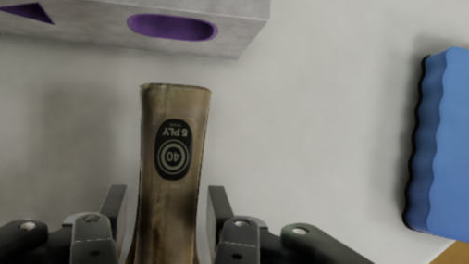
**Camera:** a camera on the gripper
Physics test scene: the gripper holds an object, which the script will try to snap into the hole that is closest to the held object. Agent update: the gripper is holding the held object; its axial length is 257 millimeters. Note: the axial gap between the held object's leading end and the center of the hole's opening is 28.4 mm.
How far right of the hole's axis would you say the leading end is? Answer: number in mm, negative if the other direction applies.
4
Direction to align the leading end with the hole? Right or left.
left
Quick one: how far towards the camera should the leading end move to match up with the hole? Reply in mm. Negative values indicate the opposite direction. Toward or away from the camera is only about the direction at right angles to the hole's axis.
-1
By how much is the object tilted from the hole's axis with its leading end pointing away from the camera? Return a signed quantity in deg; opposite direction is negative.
-1
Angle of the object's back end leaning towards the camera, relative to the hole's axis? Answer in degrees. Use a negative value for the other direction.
-1
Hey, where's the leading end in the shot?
(175,87)
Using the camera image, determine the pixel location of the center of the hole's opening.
(172,28)
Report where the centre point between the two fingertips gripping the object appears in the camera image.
(167,207)
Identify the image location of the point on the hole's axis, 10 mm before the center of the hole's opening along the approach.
(170,48)
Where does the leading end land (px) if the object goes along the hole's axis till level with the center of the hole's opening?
(181,29)
